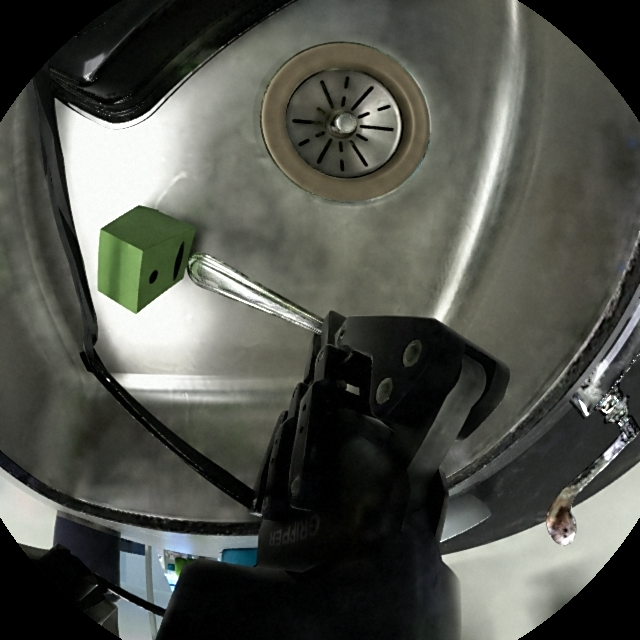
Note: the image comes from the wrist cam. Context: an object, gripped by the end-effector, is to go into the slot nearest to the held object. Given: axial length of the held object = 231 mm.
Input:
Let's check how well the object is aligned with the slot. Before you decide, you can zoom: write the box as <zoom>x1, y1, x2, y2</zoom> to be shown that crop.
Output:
<zoom>150, 190, 310, 350</zoom>
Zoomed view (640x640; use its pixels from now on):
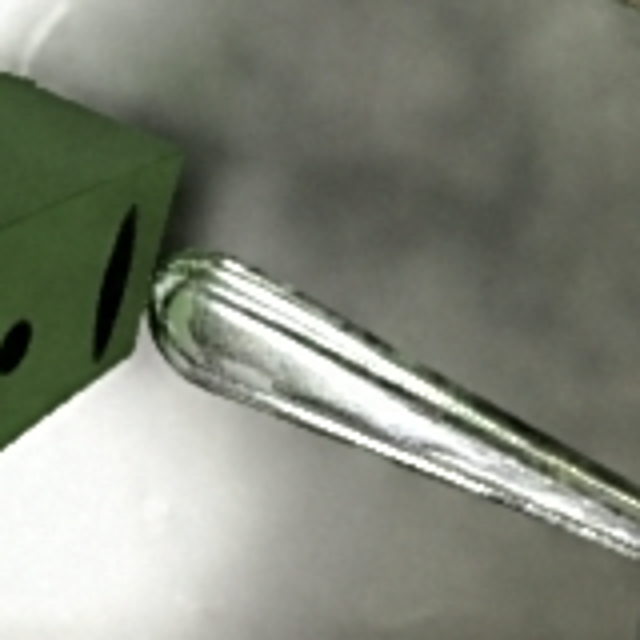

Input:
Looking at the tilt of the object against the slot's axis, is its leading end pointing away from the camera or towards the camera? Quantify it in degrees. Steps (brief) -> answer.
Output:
If it were straight, the object would be seen about 67° from end-on
It's seen about 67° from end-on
Its rear end leans 67 - 67 = 0°
So: 0°

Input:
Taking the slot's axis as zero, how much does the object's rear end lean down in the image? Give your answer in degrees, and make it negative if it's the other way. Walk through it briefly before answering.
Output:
Leading end at (150, 289)
50 mm back along its center line: (438, 431)
If it were straight, that would be at (438, 429)
The difference has a component of 1.9 px down in the image
At about 6.93 px/mm, that's 1.9 / 6.93 = 0.3 mm
Its rear end leans asin(0.3 / 50) = 0° that way
So: 0

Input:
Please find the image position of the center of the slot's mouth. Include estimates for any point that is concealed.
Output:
(113, 286)

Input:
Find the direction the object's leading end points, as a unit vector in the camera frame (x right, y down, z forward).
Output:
[-0.89, -0.43, -0.15]

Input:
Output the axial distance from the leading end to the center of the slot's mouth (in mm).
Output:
6.0 mm

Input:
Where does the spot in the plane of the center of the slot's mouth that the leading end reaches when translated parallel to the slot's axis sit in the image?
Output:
(119, 274)
